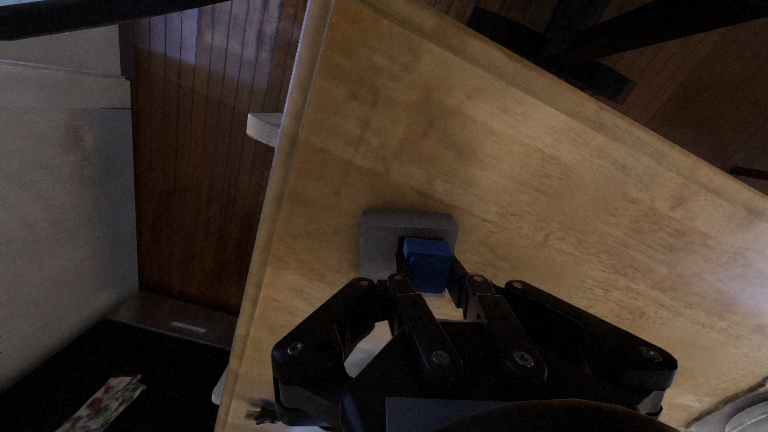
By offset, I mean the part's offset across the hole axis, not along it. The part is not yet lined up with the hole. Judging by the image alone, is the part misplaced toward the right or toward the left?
Toward the right
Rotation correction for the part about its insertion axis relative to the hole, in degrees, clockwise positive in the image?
-4
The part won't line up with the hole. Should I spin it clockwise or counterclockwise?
Spin it 4° counterclockwise.
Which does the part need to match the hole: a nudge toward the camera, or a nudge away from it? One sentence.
It needs a nudge away from the camera.
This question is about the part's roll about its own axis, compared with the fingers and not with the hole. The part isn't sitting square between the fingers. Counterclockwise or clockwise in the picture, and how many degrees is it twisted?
Clockwise, 6°
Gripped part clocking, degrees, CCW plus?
-6°
